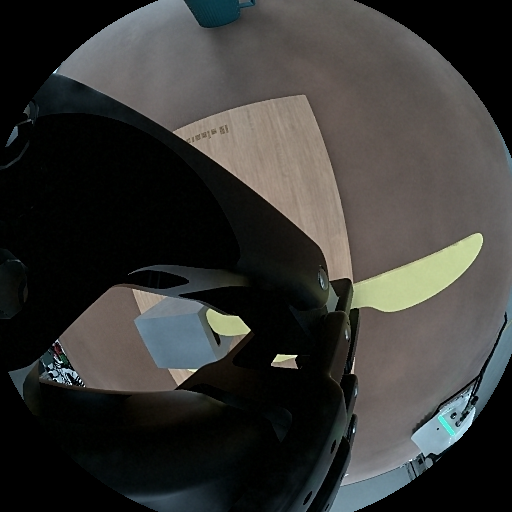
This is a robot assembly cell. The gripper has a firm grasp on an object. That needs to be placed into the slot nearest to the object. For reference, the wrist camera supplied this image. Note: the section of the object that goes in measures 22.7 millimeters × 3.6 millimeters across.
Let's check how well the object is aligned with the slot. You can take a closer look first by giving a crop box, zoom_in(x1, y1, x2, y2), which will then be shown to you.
zoom_in(160, 280, 260, 380)
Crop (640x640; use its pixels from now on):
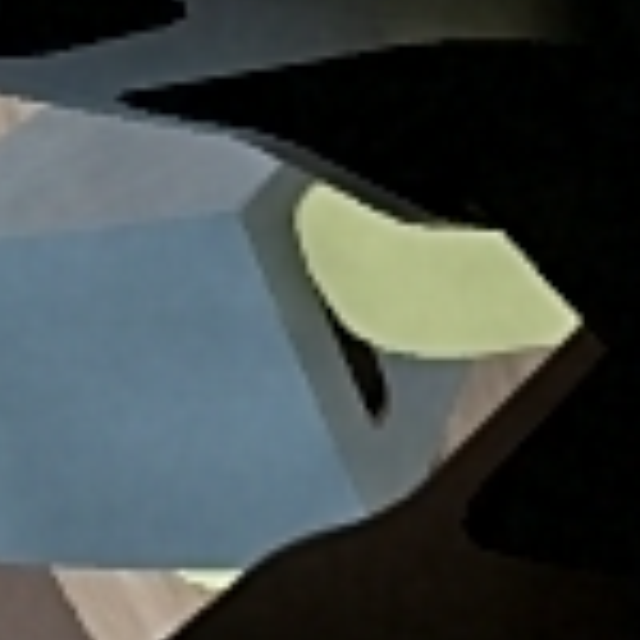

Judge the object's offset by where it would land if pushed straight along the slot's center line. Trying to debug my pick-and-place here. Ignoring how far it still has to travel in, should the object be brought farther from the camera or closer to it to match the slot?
Farther

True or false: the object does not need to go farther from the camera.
False

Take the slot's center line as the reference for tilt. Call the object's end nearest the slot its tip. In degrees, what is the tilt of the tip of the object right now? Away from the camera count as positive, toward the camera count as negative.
+16°

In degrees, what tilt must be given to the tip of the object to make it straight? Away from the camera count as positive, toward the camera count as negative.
-16°

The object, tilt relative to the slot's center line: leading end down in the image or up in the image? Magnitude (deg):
1 degree up
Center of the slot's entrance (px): [343, 314]
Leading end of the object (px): [317, 273]
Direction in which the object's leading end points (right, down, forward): [-0.87, 0.29, 0.40]
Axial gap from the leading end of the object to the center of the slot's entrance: 2 mm
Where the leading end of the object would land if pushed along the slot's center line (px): [303, 275]
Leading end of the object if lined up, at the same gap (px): [356, 312]
